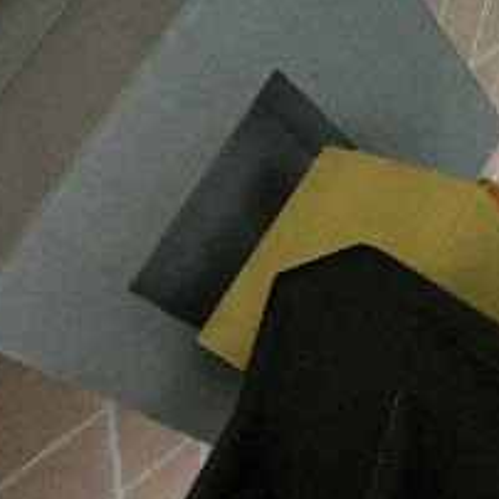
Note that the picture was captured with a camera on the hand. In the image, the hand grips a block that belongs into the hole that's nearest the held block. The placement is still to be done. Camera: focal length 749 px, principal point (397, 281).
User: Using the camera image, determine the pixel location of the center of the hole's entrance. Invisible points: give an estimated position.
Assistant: (290, 242)

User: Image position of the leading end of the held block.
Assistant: (329, 290)

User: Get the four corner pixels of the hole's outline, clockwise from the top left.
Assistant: (279, 63), (412, 206), (298, 391), (125, 289)

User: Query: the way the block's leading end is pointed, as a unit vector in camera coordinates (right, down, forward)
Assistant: [-0.69, -0.27, 0.67]

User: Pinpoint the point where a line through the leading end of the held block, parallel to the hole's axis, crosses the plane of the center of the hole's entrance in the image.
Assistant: (310, 281)

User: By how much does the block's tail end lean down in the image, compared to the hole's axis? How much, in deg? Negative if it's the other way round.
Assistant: 0

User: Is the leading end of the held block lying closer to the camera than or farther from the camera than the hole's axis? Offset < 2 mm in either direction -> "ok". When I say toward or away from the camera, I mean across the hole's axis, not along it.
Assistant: Farther

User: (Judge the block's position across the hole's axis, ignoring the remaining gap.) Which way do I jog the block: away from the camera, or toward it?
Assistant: toward

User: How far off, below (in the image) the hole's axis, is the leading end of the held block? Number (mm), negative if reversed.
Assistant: 4.8

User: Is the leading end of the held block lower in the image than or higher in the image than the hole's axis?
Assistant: Lower
